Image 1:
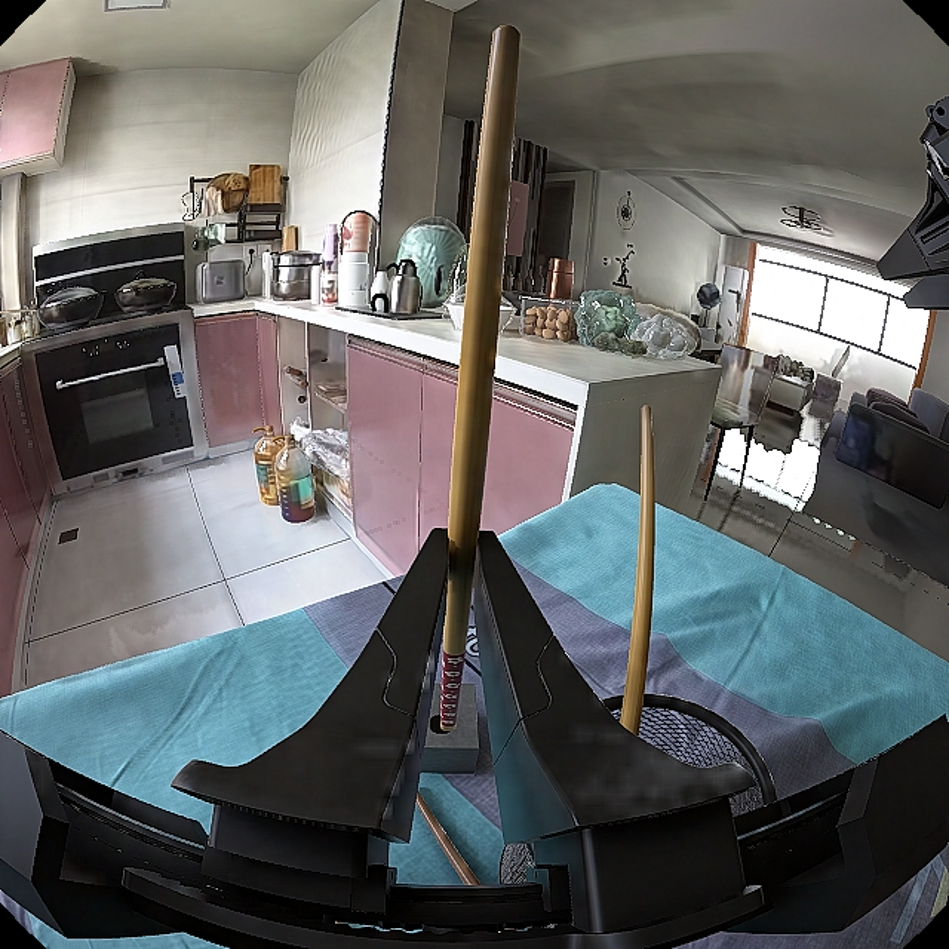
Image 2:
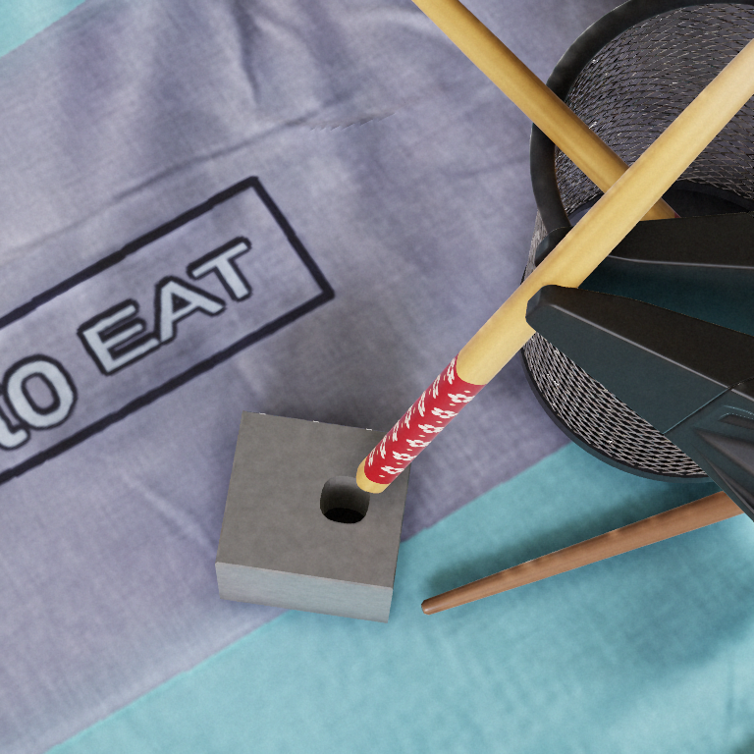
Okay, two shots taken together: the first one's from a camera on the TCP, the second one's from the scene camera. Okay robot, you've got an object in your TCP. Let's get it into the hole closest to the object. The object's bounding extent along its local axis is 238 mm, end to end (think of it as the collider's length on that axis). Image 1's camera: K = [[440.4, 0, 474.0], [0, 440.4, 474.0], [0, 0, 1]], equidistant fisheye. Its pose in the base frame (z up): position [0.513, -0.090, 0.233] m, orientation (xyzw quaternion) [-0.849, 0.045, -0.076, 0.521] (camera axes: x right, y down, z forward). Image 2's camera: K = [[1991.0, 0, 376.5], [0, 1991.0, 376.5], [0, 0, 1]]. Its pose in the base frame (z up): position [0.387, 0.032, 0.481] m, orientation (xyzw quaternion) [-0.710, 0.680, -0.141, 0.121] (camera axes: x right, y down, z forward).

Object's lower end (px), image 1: (448, 724)
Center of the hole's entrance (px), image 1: (440, 724)
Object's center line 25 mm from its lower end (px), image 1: (449, 707)
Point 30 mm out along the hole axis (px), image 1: (442, 692)
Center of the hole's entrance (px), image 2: (345, 499)
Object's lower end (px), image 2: (371, 478)
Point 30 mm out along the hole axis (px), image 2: (347, 458)
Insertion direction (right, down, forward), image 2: [-0.04, 0.36, 0.93]
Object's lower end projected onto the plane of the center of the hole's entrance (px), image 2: (369, 489)
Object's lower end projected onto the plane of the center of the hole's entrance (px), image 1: (447, 733)
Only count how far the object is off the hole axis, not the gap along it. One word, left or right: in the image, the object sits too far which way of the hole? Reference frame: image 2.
right
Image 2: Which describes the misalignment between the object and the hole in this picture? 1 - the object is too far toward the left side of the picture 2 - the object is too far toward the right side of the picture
2
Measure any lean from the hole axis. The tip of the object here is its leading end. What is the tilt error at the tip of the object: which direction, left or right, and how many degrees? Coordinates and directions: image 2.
Left, 12°
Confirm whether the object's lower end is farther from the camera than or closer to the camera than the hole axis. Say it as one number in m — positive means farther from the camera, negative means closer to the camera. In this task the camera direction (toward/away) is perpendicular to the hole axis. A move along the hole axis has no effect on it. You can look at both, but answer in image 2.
0.0030
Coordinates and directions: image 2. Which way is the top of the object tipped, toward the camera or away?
toward
